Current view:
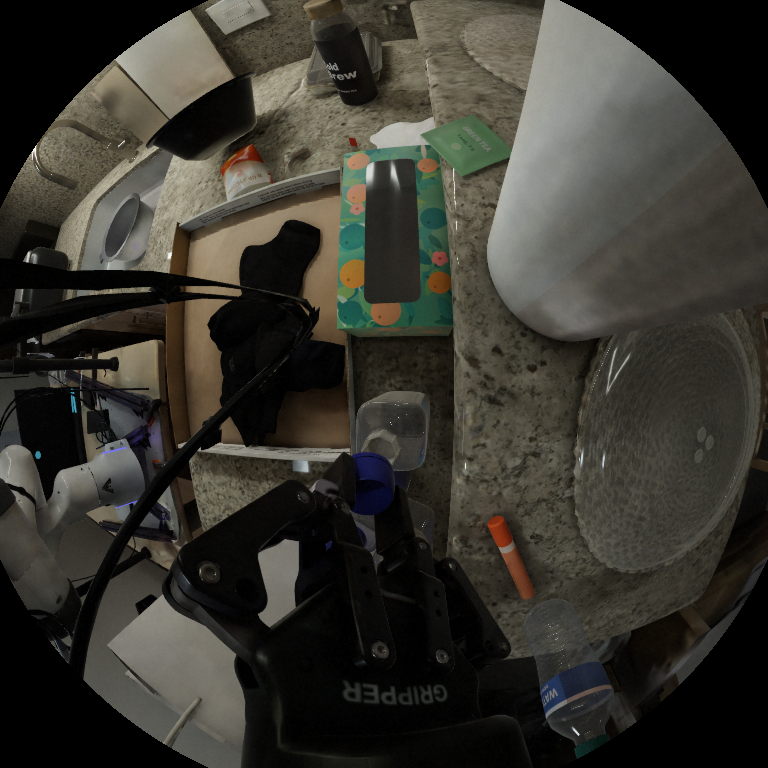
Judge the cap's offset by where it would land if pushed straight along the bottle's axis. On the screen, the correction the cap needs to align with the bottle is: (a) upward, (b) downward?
(a) upward
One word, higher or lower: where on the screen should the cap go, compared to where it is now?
higher
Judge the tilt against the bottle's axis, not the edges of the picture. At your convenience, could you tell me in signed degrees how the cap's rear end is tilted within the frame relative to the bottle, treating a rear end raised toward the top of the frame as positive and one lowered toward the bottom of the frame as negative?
-16°
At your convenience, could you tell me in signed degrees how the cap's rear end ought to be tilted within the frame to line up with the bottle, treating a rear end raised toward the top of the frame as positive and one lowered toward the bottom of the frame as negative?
+16°
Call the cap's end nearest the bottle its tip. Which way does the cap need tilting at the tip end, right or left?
Right
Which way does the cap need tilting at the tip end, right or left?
Right
